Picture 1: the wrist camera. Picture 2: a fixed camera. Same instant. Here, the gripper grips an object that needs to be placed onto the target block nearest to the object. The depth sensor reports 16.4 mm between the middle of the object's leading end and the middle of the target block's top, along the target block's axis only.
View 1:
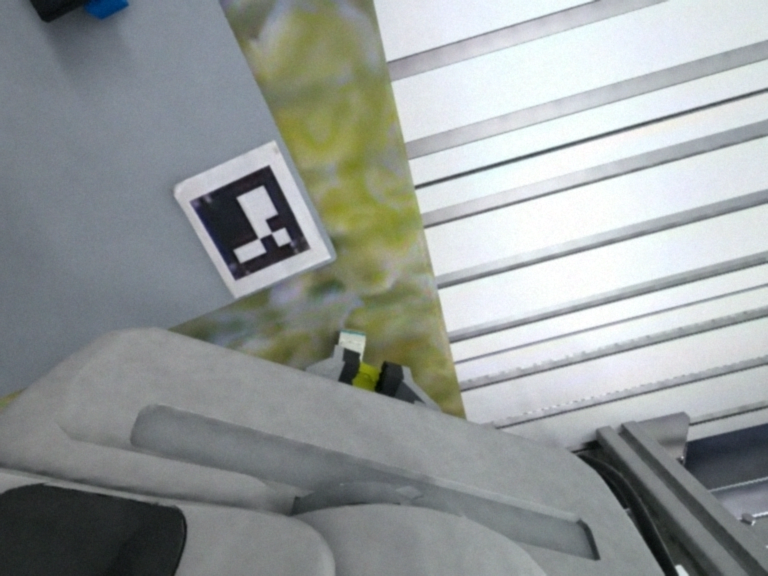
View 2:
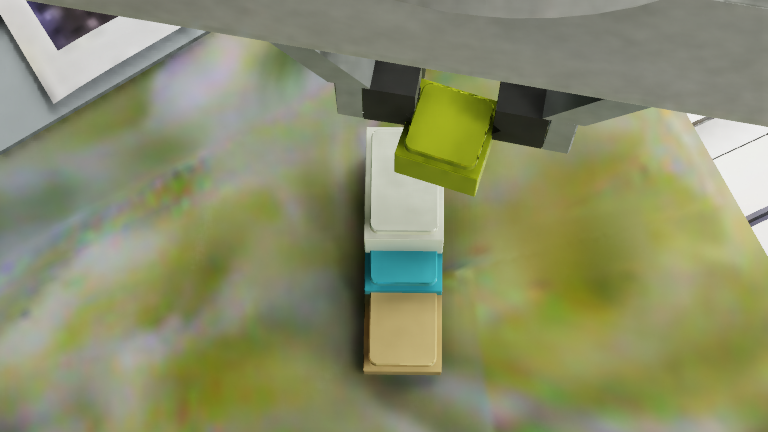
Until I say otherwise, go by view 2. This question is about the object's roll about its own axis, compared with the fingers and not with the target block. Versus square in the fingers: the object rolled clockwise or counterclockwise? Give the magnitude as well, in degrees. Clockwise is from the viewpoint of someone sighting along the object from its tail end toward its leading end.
8° clockwise
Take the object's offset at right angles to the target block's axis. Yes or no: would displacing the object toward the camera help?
Yes
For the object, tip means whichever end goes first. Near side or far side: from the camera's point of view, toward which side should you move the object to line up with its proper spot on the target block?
Near side
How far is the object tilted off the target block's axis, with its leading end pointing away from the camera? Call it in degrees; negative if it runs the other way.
0
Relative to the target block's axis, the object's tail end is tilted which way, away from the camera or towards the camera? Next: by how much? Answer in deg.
0°
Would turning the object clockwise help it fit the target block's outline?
No.
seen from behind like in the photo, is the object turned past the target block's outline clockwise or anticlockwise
clockwise
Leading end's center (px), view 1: (361, 375)
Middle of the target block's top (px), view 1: (348, 359)
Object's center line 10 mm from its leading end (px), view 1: (360, 385)
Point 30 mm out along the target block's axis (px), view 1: (345, 388)
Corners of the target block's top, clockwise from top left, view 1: (340, 342), (363, 345), (356, 376), (334, 373)
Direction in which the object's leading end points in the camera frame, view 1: [-0.04, -0.32, 0.95]
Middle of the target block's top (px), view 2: (404, 179)
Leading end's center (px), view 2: (446, 147)
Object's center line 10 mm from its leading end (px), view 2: (449, 127)
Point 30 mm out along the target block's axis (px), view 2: (405, 124)
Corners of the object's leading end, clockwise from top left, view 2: (419, 97), (499, 122), (474, 197), (393, 172)
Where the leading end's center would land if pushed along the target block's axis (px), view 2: (444, 176)
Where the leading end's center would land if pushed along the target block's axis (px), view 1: (361, 360)
